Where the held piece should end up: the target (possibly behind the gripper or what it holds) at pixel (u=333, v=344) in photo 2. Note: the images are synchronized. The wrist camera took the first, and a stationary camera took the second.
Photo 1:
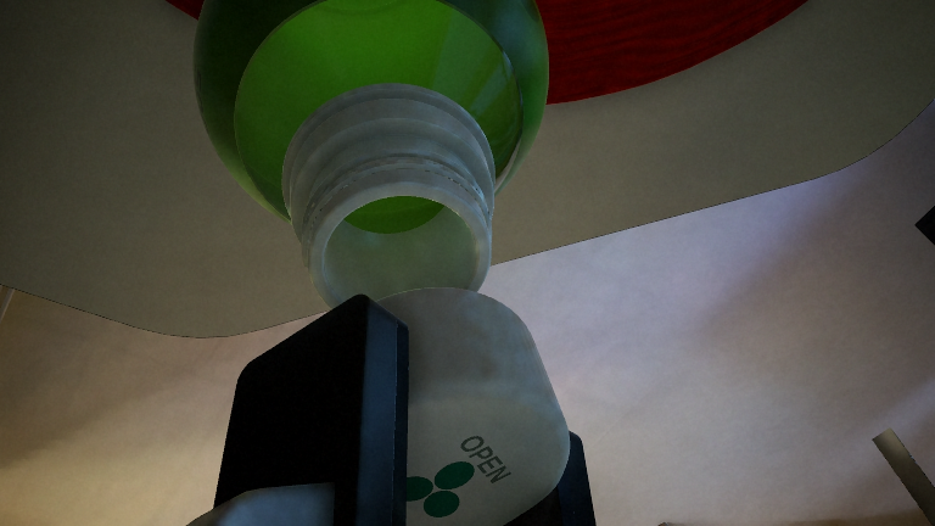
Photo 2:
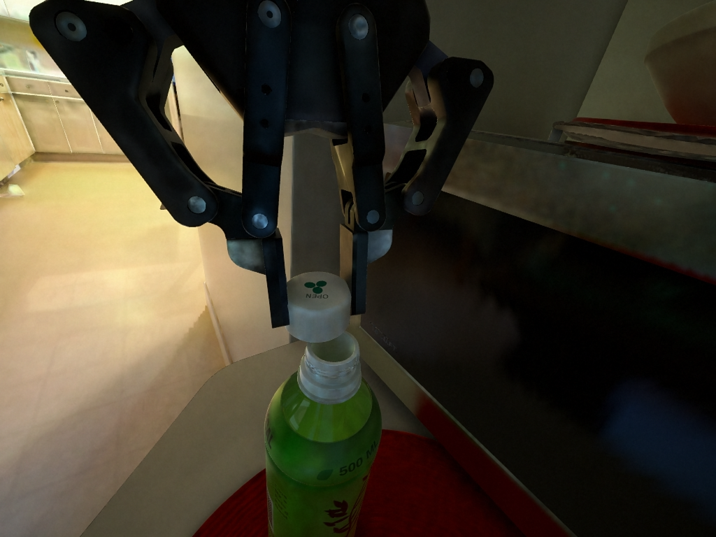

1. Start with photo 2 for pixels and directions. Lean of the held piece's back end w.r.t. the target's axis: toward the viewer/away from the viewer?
Toward
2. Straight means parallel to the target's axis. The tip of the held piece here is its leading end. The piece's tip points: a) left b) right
b
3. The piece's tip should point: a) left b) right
a
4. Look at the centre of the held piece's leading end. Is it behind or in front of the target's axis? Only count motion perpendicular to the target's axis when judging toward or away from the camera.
Behind
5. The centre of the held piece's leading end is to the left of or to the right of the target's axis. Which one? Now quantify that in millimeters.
Left, 8.6 mm
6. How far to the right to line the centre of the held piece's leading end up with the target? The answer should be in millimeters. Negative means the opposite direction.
8.6
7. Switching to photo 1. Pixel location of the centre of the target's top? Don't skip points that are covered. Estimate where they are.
(401, 262)
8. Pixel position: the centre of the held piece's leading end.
(422, 373)
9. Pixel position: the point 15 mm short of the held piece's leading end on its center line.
(444, 463)
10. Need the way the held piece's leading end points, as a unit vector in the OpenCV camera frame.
[-0.21, -0.60, 0.77]
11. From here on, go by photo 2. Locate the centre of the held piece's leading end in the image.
(317, 319)
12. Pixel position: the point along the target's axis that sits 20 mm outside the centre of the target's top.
(337, 311)
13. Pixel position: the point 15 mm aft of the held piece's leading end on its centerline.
(317, 293)
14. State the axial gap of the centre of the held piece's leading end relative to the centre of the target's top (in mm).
12.4 mm
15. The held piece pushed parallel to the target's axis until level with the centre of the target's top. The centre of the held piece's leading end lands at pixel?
(315, 339)
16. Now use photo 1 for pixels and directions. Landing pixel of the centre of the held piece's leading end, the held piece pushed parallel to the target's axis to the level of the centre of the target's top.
(413, 312)
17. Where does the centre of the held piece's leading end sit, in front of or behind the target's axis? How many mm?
Behind, 9.0 mm
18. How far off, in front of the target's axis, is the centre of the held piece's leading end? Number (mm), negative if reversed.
-9.0
